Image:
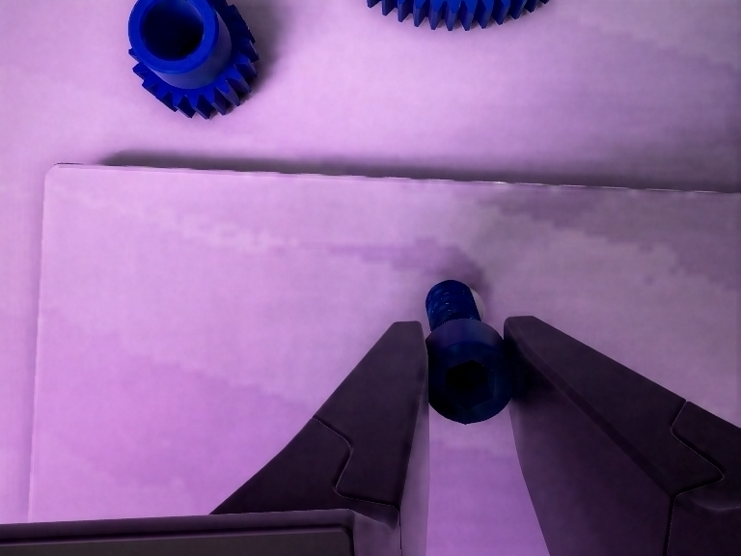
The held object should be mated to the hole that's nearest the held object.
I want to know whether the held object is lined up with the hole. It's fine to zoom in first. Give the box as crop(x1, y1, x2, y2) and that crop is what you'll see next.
crop(360, 200, 580, 420)
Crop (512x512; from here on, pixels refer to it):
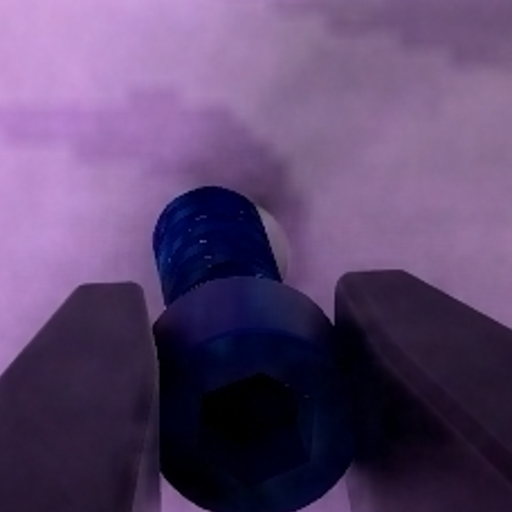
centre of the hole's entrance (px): (226, 257)
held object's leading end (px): (207, 235)
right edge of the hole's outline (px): (287, 257)
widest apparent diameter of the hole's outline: 120 px
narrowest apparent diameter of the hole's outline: 117 px
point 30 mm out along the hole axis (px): (267, 277)
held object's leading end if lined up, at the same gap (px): (230, 259)
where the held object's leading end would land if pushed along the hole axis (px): (204, 234)
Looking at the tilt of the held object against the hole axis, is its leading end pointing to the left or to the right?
left
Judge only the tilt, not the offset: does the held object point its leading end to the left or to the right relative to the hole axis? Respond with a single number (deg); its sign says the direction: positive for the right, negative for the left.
-2
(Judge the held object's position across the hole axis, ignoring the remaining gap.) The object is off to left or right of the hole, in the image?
Left
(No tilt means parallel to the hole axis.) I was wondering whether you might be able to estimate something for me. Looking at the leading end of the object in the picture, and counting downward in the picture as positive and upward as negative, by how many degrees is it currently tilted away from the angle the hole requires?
-22°
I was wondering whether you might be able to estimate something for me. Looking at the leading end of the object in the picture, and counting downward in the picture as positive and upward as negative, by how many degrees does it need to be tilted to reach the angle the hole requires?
+22°
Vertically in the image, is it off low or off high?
High
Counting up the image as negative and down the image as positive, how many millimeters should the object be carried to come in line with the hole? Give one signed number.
+1.8 mm
